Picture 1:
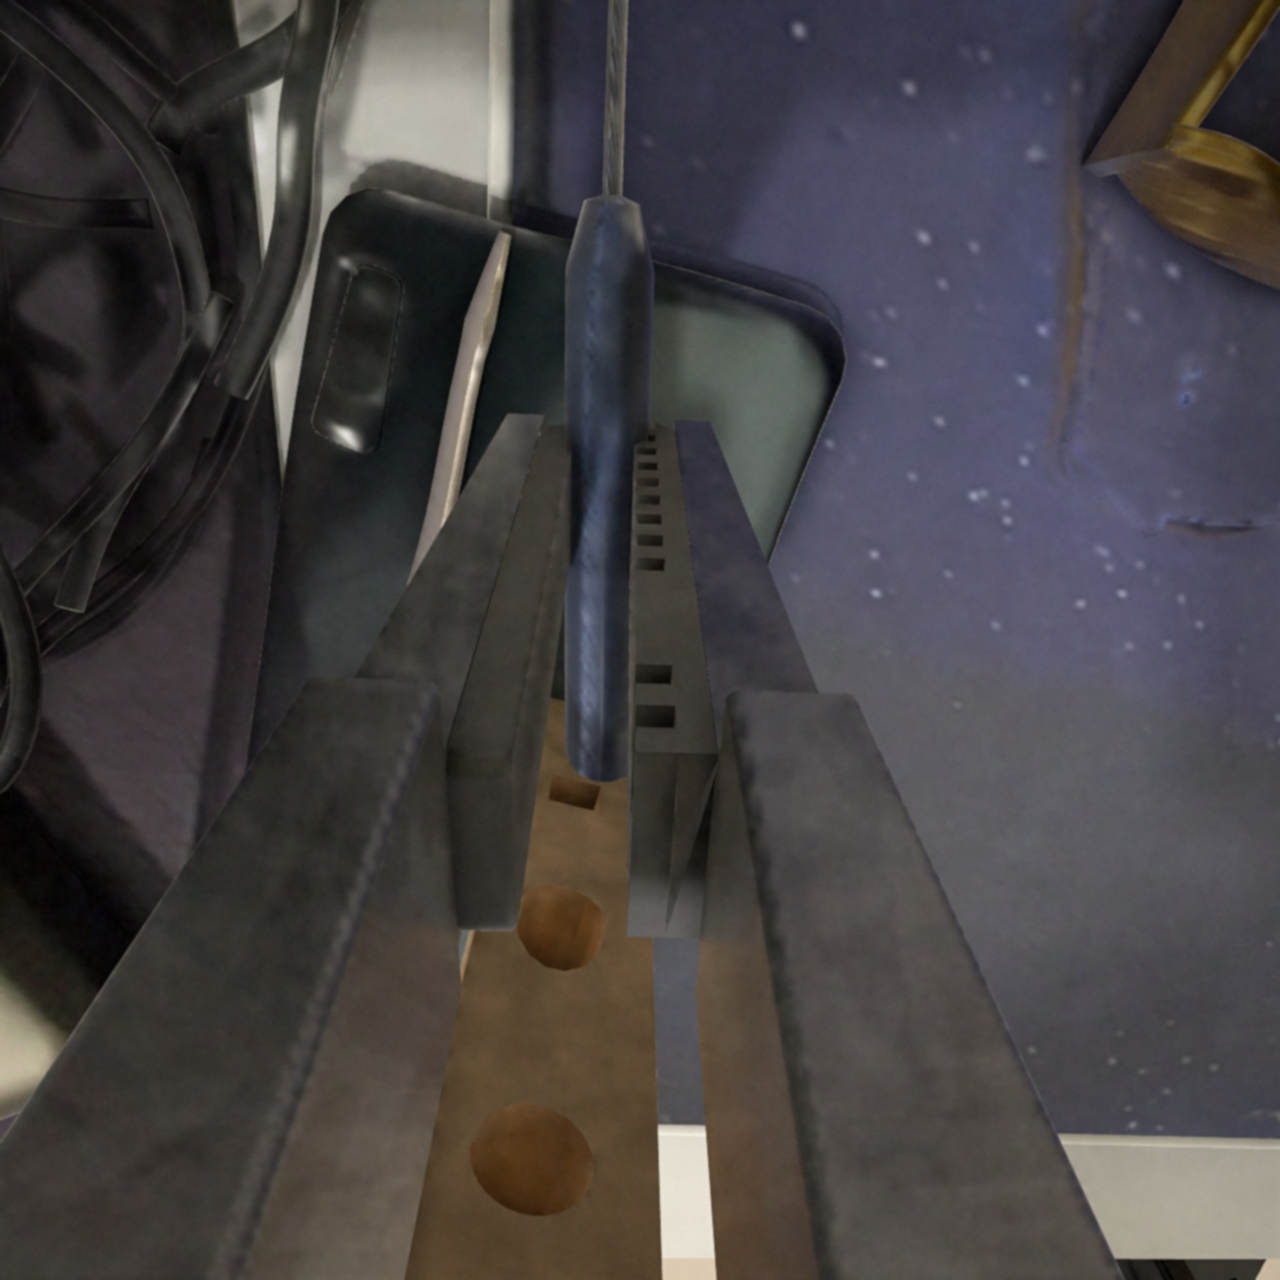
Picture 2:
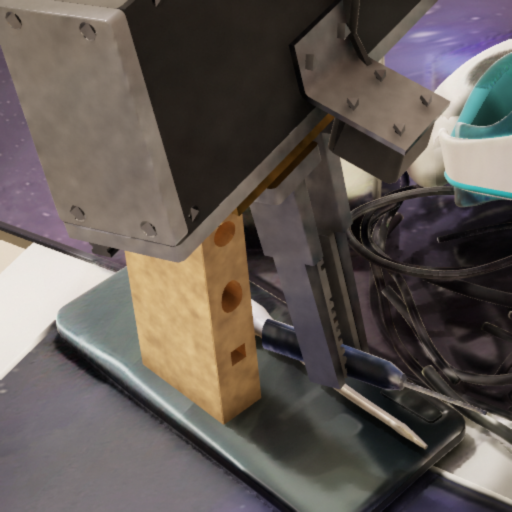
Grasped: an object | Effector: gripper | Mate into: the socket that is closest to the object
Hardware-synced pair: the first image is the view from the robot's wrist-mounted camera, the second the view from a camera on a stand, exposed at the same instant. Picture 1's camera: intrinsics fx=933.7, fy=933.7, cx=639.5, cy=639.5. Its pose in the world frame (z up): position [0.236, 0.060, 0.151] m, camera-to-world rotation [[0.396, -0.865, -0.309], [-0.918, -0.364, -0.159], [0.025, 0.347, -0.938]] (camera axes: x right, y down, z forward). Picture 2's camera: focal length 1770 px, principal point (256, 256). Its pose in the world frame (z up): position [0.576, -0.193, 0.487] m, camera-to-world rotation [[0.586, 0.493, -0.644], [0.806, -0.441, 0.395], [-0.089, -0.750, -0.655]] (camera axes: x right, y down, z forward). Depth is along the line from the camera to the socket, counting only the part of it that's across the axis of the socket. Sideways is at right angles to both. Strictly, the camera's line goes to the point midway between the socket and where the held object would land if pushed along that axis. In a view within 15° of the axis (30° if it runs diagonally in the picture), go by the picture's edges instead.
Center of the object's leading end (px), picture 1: (604, 757)
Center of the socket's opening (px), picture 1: (559, 925)
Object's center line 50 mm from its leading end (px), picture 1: (612, 256)
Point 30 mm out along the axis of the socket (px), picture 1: (637, 675)
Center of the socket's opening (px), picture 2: (231, 296)
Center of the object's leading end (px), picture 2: (266, 332)
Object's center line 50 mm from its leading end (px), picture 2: (391, 376)
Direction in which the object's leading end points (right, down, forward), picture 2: [-0.84, -0.27, 0.47]
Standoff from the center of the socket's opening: 17.0 mm
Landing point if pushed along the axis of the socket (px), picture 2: (233, 310)
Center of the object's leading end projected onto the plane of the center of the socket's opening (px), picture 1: (564, 886)
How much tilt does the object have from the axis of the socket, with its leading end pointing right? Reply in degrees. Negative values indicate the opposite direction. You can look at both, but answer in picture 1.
+14
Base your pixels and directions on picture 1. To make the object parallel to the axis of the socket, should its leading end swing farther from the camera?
No
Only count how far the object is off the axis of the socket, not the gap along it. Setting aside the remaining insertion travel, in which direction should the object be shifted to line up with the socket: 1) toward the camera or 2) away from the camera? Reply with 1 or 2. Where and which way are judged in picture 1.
1
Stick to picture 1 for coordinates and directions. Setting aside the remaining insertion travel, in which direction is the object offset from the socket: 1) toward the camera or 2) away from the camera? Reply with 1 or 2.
2
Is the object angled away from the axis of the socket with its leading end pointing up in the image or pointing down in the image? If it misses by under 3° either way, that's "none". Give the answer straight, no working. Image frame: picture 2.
Down
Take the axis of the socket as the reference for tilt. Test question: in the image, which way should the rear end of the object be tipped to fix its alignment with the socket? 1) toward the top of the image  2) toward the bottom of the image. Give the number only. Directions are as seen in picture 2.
2
